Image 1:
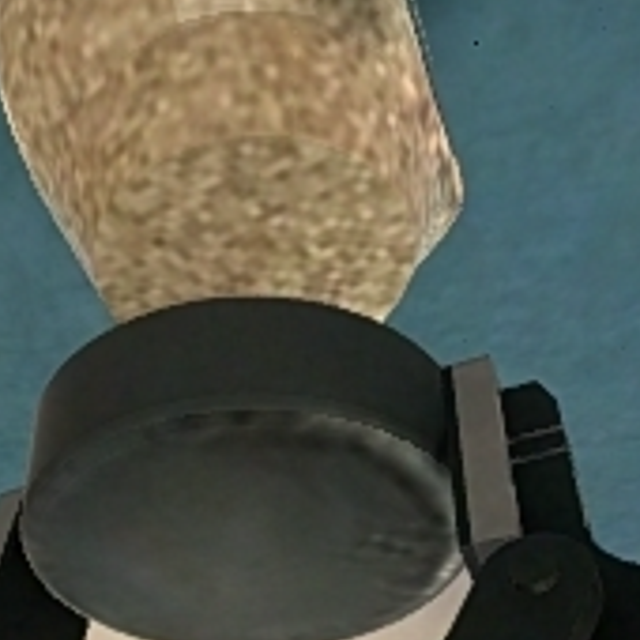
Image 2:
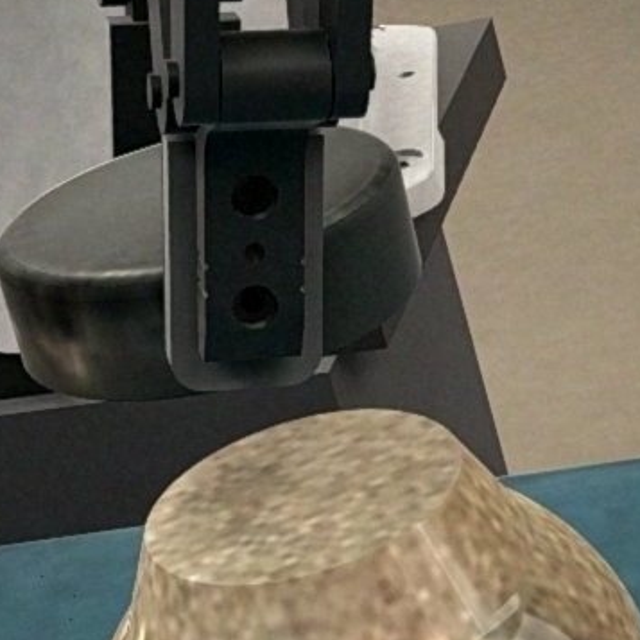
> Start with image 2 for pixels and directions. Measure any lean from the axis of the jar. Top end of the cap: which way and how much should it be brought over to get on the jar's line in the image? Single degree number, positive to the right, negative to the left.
-2.8°

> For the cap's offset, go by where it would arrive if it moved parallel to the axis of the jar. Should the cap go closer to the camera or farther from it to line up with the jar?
Closer

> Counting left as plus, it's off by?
3.4 mm
